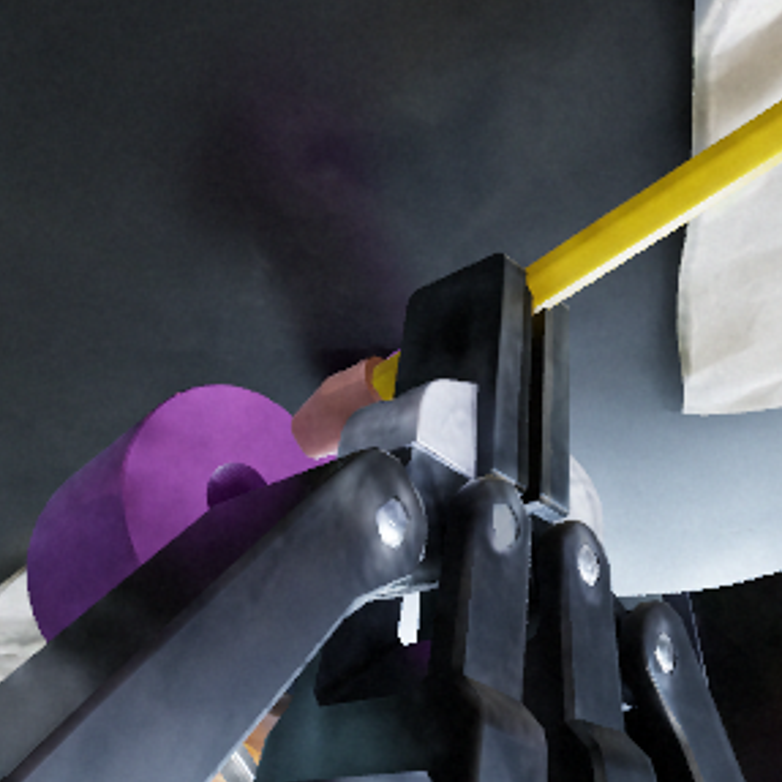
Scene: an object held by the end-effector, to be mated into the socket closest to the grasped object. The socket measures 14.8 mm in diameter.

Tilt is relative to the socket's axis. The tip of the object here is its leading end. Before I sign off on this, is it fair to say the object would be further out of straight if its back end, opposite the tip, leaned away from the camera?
Yes

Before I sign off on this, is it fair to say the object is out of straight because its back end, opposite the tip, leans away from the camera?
Yes

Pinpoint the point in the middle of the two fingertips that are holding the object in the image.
[492, 295]

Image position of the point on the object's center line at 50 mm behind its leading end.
[506, 307]

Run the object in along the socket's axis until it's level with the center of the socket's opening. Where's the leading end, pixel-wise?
[231, 487]

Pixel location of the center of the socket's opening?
[240, 498]

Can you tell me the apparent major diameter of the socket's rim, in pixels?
76 px

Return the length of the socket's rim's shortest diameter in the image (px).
63 px

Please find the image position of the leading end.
[301, 440]

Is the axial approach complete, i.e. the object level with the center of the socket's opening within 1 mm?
no

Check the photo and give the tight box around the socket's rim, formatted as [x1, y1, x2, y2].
[206, 462, 271, 537]

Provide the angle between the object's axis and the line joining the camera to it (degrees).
50°

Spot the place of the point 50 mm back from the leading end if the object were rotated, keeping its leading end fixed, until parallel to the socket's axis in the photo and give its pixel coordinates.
[488, 312]

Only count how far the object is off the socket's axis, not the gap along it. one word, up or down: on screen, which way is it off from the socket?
up

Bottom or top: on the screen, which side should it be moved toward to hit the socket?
bottom

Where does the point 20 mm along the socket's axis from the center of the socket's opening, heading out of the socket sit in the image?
[300, 458]

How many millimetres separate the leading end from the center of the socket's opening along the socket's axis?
23.2 mm

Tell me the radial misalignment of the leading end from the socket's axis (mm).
2.8 mm
